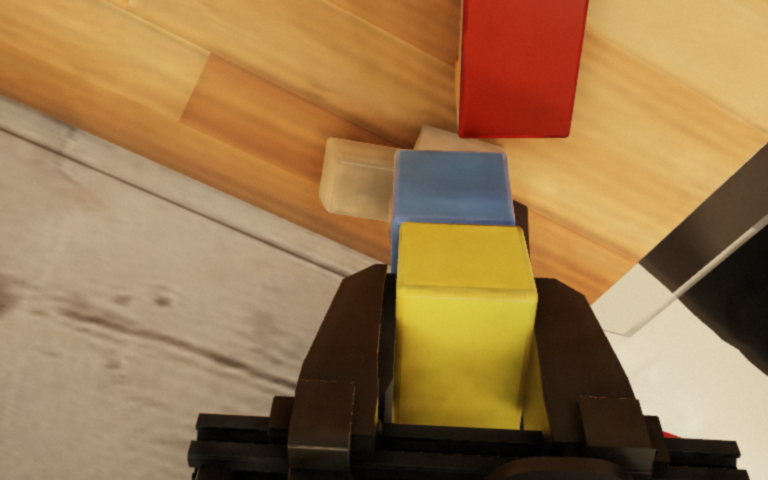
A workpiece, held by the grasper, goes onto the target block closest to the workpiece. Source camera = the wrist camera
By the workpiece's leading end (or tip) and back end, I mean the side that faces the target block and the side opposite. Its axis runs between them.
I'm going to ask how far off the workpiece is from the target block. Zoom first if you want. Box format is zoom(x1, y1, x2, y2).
zoom(330, 130, 680, 480)
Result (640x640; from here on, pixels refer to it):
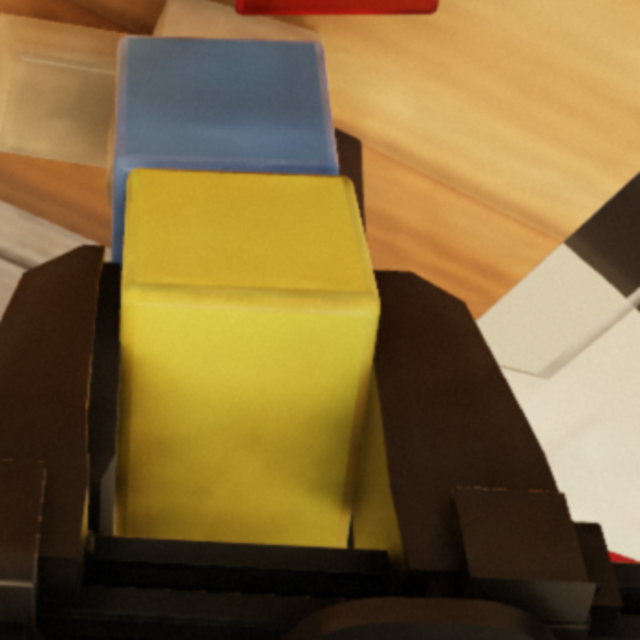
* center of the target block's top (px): (211,332)
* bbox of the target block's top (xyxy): [102, 161, 344, 474]
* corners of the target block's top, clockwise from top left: (114,161), (344,170), (291,474), (102,466)
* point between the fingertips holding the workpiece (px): (236,313)
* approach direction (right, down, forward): [0.03, -0.66, 0.75]
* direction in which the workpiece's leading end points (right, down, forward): [0.04, -0.51, 0.86]
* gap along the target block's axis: 5 mm
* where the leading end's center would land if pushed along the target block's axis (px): (223,331)
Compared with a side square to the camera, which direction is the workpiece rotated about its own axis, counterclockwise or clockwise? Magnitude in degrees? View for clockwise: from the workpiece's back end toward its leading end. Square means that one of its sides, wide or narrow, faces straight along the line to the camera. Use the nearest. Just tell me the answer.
clockwise, 6°
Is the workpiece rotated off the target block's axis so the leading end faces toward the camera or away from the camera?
away
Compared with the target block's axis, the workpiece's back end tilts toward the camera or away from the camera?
toward
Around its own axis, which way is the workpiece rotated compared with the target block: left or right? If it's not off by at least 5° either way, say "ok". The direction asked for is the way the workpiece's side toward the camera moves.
ok
